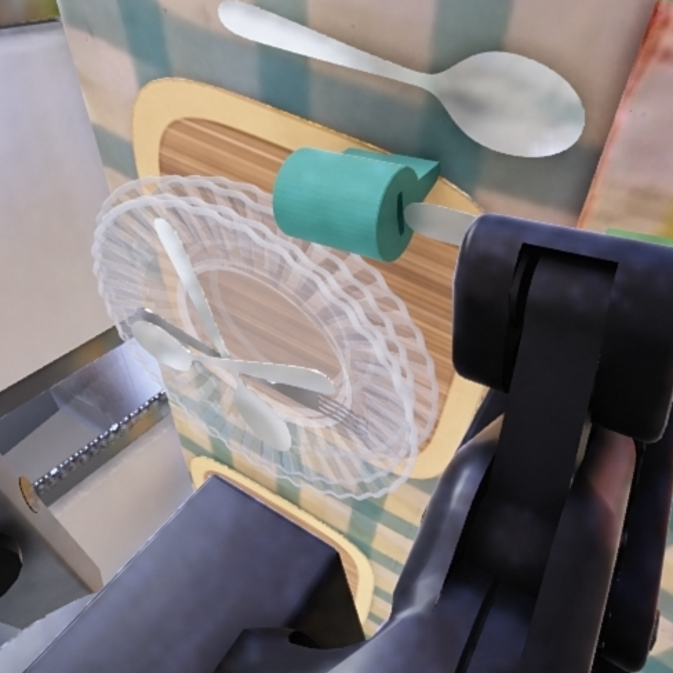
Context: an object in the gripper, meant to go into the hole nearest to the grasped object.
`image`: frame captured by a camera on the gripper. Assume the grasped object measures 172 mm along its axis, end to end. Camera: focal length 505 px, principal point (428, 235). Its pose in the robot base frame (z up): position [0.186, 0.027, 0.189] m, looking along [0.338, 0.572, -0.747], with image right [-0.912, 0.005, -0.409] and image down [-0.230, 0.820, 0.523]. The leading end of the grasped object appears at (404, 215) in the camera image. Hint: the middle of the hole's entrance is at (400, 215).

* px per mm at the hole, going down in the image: 2.5
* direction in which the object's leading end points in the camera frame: [-0.87, -0.21, 0.44]
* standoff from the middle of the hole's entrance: 3.0 mm
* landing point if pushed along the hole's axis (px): (397, 213)
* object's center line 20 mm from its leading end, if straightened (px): (452, 226)

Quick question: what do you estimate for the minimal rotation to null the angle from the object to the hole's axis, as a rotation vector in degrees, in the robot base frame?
[0, -5, -4]

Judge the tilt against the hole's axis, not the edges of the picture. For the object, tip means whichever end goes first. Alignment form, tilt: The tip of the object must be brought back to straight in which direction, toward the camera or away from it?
The tip must be brought back 6° toward the camera.

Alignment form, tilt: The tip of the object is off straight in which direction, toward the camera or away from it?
The tip is off straight by 6° away from the camera.

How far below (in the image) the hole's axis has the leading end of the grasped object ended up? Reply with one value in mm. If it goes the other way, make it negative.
-0.2

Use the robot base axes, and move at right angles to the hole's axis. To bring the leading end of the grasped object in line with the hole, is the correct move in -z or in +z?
-z

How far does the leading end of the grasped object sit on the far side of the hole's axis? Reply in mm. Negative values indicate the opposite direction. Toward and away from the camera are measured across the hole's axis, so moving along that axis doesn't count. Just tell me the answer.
-2.9
